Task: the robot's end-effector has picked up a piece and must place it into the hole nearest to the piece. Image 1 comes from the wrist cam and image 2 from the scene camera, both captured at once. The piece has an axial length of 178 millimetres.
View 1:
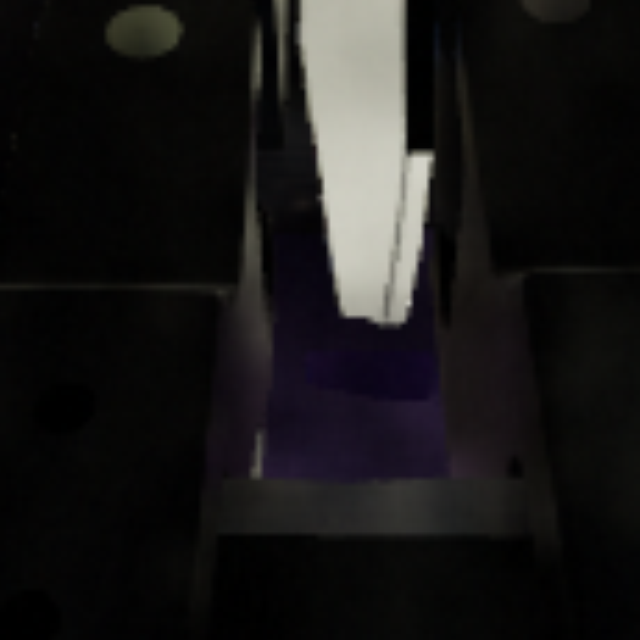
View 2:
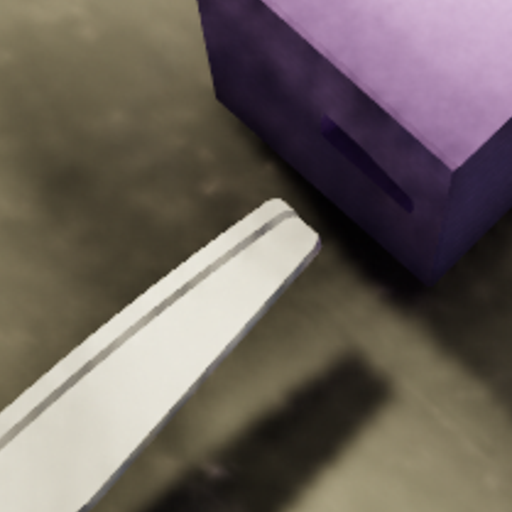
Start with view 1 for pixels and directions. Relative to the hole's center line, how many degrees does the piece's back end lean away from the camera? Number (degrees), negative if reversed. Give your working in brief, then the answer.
Leading end at (373, 313)
30 mm back along its center line: (373, 80)
If it were straight, that would be at (369, 95)
The difference has a component of 15.3 px further from the camera
At about 7.66 px/mm, that's 15.3 / 7.66 = 2.0 mm
Its back end leans asin(2.0 / 30) = 4° that way, so its leading end points nearer to the camera
Final answer: 4
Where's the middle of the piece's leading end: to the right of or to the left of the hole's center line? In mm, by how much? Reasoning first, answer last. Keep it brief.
Leading end at (373, 313), hole at (368, 375)
Gap along the axis ≈ 9.5 mm
Pushed straight in, it lands at (374, 372)
Its miss has a component of 5.6 px to the right
Scale that way ≈ 9.68 px/mm
Offset = 5.6 / 9.68 = 0.6 mm
Final answer: 0.6 mm right
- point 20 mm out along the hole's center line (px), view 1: (365, 245)
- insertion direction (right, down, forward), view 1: [0.05, 0.77, 0.64]
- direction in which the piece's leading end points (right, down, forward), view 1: [0.03, 0.81, 0.59]
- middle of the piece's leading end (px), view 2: (300, 219)
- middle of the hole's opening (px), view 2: (367, 164)
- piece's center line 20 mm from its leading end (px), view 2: (155, 353)
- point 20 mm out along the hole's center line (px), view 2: (229, 290)
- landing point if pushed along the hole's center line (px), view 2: (363, 161)
